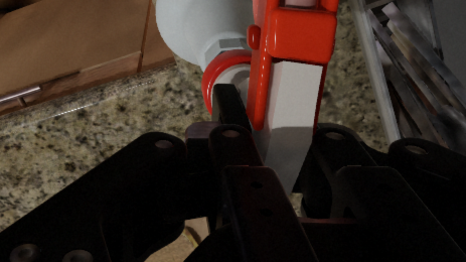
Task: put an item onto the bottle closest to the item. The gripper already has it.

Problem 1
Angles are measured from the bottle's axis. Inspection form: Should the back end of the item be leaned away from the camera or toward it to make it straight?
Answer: The back end should be leaned 14° away from the camera.

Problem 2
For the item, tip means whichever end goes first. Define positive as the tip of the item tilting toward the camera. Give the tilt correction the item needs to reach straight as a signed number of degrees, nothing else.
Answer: 14

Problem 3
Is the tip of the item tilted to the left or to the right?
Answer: The tip is tilted to the left.

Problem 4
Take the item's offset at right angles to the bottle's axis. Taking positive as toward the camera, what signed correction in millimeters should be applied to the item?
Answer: -7.7 mm
